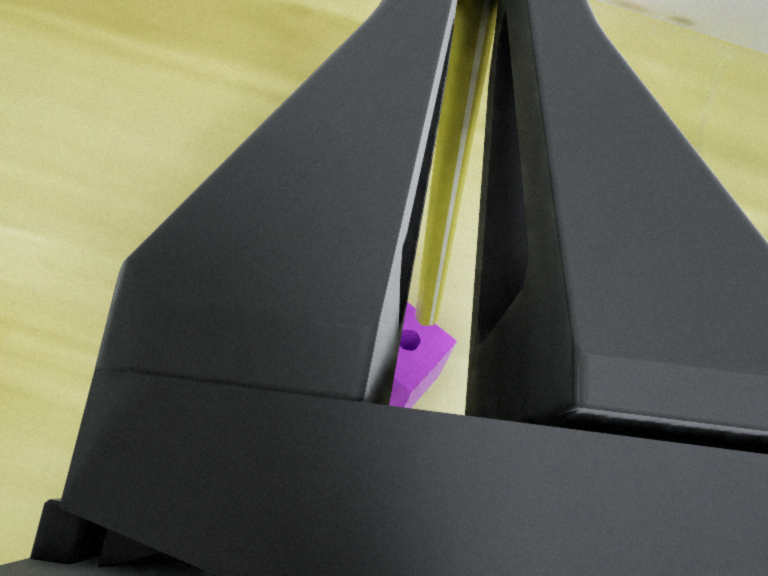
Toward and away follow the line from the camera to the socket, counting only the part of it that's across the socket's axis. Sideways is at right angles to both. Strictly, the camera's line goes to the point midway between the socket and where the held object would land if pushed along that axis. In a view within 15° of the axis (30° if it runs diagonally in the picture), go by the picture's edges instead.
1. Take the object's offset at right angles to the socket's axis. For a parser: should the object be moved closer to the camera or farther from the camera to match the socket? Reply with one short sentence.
It should be moved farther from the camera.

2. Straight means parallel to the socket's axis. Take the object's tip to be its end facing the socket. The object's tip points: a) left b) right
b

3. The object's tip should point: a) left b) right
a

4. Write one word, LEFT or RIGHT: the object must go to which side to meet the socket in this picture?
LEFT

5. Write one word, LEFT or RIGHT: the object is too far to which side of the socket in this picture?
RIGHT

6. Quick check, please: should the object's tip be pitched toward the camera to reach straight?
Yes

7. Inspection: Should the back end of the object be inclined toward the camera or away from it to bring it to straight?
The back end should be inclined 5° away from the camera.
